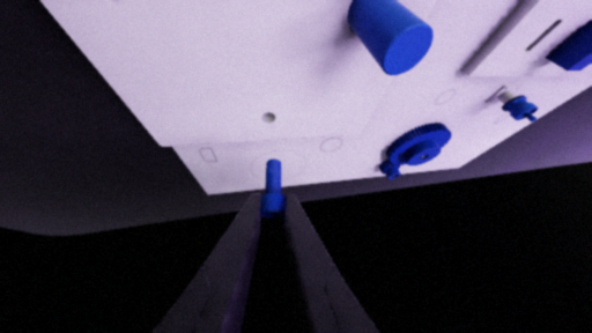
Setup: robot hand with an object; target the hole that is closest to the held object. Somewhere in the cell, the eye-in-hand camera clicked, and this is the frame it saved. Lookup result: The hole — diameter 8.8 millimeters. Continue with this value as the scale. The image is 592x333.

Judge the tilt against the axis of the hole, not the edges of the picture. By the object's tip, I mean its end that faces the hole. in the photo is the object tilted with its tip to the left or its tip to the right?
right
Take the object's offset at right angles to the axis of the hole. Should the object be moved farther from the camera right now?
Yes
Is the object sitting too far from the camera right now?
No
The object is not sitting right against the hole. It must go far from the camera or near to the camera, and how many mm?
Far from the camera, by 2.2 mm.
